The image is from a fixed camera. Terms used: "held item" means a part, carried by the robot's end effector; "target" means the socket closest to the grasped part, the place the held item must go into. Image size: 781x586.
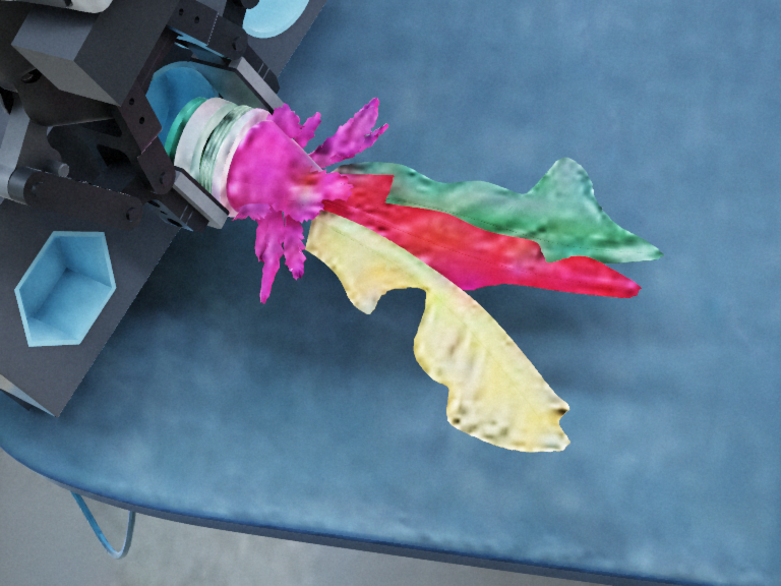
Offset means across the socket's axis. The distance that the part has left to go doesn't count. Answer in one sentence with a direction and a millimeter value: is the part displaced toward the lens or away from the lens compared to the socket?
It is displaced 0.9 mm toward the lens.

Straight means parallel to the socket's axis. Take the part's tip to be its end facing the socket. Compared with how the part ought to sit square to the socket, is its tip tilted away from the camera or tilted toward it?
Toward it

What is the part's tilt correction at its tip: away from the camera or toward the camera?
The tip needs 16° away from the camera.

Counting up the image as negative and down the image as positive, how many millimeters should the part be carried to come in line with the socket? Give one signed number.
-2.7 mm

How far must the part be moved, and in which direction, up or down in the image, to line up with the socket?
2.7 mm up
